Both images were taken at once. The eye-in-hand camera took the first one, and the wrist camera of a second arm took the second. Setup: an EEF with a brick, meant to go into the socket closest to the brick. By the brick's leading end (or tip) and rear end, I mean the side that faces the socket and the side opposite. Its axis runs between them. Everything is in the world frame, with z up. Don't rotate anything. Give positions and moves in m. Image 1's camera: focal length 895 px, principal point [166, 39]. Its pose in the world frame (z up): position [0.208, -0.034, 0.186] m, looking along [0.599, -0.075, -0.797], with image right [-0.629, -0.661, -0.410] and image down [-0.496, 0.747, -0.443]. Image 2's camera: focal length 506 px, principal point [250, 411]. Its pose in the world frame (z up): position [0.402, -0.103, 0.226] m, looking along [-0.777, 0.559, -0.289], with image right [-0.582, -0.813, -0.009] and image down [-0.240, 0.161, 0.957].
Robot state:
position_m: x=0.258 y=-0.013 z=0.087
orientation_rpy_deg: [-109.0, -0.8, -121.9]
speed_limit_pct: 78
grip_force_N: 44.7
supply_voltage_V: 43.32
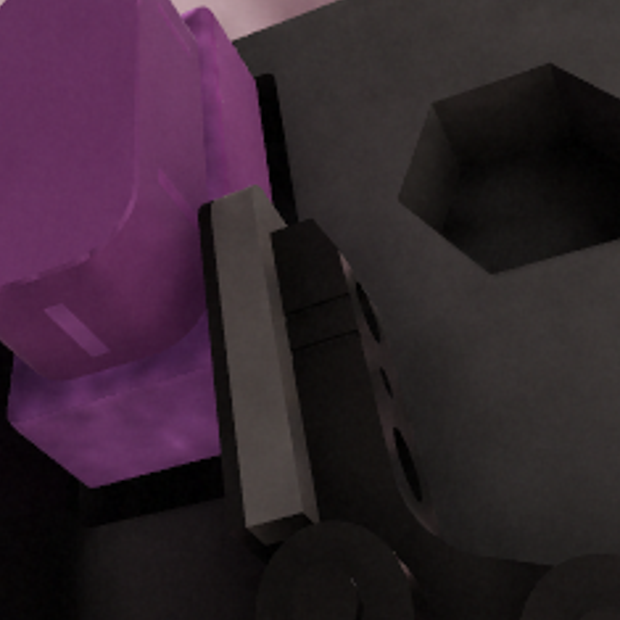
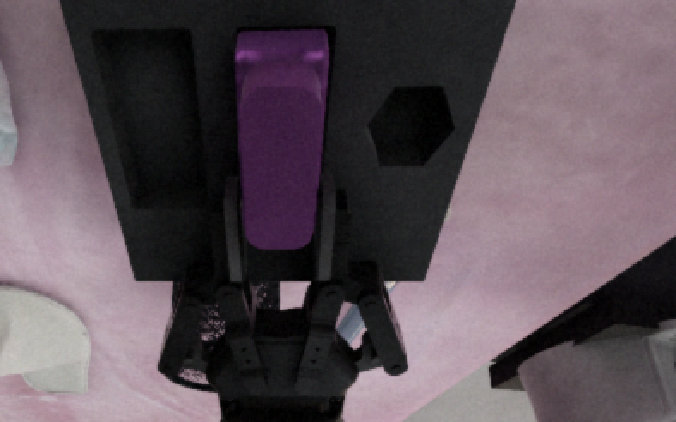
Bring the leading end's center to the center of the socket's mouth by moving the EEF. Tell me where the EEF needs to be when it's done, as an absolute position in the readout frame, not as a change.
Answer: x=0.256 y=-0.012 z=0.086

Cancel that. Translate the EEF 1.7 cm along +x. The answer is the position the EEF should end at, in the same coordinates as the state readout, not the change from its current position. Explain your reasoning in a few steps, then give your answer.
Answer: Now at x=0.258 y=-0.013 z=0.087
Move by x=0.017 y=0.000 z=0.000
x: 0.258 + 0.017 = 0.275
y: -0.013 + 0.000 = -0.013
z: 0.087 + 0.000 = 0.087
Answer: x=0.275 y=-0.013 z=0.087
